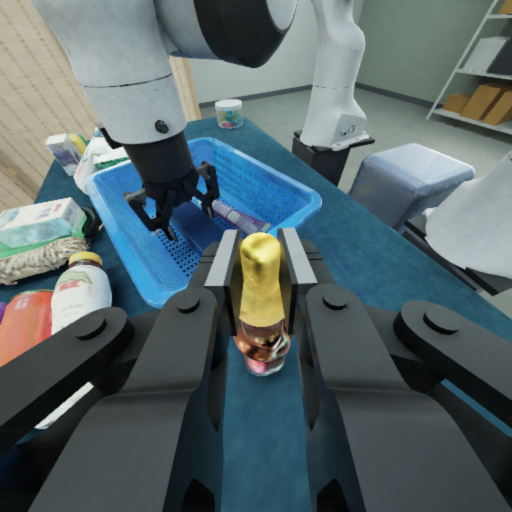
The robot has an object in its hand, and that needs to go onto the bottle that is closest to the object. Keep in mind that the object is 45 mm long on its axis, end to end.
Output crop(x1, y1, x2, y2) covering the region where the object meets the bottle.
crop(160, 190, 320, 350)
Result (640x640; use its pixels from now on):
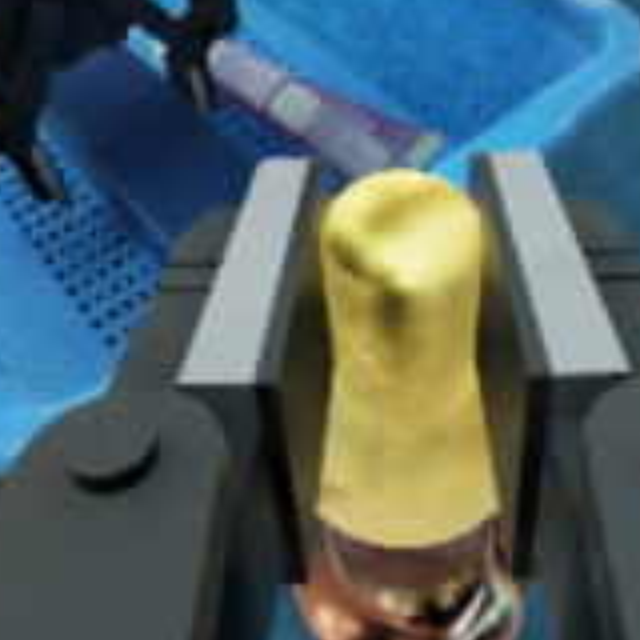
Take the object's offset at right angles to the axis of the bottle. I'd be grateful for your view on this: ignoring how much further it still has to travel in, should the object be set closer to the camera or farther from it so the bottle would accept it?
farther
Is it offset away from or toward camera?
Toward
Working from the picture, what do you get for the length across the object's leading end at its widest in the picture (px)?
243 px
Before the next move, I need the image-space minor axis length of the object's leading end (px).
226 px
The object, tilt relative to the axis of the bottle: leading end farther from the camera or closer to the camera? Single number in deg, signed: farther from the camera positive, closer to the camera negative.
0
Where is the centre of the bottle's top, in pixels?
(406, 490)
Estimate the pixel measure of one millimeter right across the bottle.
5.3
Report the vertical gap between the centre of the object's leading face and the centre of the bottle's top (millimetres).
38.7 mm
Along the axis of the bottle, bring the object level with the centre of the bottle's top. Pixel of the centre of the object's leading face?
(407, 516)
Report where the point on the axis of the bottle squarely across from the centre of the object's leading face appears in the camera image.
(403, 395)
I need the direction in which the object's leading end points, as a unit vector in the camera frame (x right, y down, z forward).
[0.03, 0.60, 0.80]
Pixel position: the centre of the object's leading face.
(405, 426)
